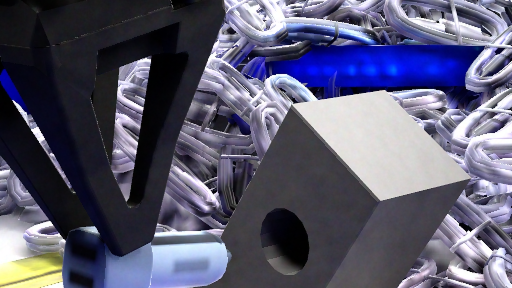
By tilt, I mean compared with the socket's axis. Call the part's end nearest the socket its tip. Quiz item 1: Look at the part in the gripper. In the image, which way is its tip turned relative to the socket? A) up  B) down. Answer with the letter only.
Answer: B
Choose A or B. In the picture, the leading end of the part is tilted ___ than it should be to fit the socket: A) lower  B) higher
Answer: A
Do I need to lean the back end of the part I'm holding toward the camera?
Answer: No.
